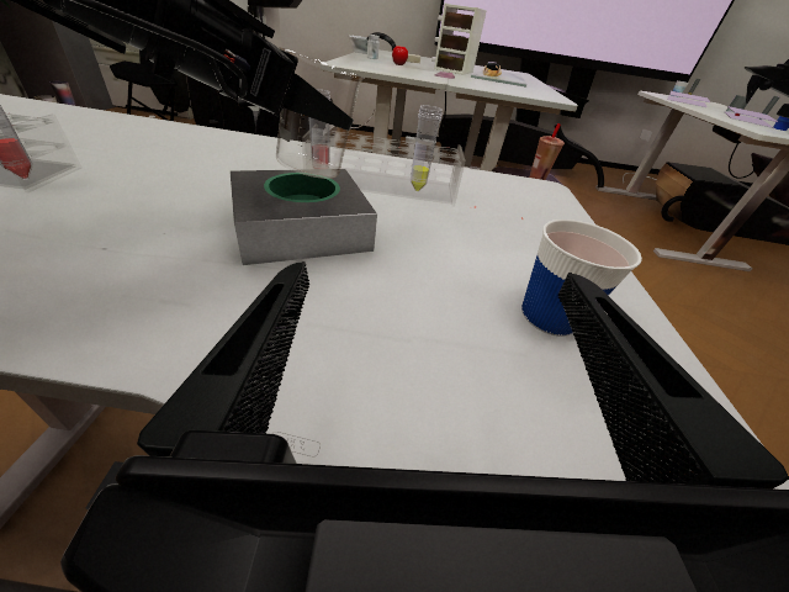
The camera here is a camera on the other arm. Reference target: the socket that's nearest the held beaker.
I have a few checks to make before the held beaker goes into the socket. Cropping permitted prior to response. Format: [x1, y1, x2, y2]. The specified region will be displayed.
[160, 0, 410, 250]
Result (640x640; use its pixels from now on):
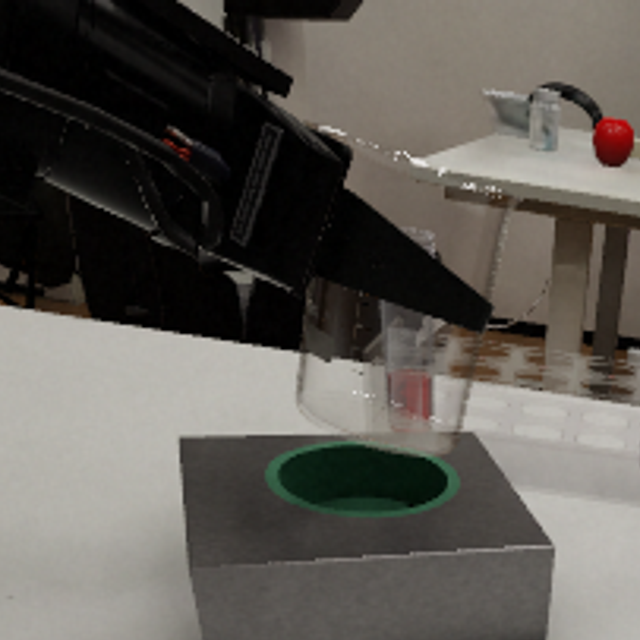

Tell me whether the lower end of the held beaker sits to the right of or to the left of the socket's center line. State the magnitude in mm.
right, 6.9 mm

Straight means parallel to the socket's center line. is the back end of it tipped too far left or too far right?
right

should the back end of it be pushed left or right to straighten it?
left

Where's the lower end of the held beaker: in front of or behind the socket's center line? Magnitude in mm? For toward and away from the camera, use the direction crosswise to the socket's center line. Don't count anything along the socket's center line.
Hard to tell from this view: probably between 1.0 mm behind and 15.0 mm behind. I'd look again from closer, or from another side.
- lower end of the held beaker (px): [378, 427]
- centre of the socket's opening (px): [364, 476]
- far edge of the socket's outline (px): [363, 444]
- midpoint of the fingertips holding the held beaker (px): [442, 292]
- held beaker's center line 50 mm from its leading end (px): [399, 305]
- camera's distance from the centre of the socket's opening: 42.2 cm
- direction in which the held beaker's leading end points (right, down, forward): [-0.30, 0.80, 0.52]
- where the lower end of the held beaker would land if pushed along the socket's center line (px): [379, 473]
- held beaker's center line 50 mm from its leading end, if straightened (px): [372, 302]
